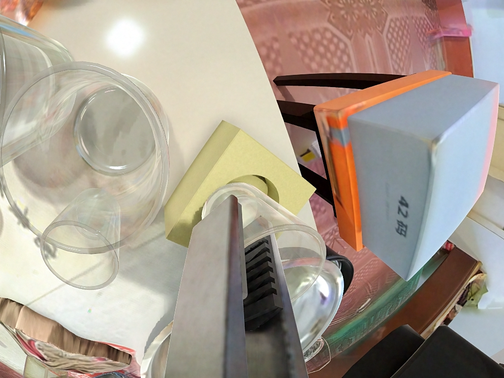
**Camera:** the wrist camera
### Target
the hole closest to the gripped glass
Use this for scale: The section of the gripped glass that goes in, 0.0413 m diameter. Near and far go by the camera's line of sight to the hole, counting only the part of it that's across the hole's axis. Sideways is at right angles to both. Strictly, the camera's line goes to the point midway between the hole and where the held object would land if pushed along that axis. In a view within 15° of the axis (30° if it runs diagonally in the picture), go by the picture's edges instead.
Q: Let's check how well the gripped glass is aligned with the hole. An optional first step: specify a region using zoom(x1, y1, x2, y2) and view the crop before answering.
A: zoom(140, 120, 310, 290)
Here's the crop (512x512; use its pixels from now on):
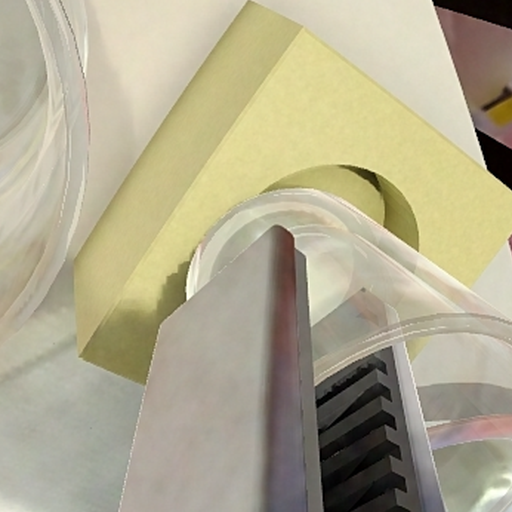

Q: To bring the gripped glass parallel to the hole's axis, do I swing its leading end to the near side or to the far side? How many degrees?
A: 0 degrees

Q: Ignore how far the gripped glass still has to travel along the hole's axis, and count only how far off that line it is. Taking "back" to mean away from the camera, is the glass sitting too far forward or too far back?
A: too far forward

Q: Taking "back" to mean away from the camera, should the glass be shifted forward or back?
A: back

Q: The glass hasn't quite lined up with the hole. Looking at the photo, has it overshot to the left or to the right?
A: It has overshot to the left.

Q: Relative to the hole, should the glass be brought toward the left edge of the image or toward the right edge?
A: It should be brought toward the right edge.
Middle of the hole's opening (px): (322, 266)
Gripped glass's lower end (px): (283, 277)
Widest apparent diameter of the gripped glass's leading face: 197 px
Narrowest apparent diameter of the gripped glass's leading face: 165 px
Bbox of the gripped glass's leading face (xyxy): [185, 184, 374, 359]
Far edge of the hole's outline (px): (366, 334)
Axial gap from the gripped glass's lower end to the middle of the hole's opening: 3.5 mm
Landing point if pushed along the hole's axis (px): (278, 269)
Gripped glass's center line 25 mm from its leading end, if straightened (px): (328, 352)
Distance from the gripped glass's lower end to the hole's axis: 9.1 mm
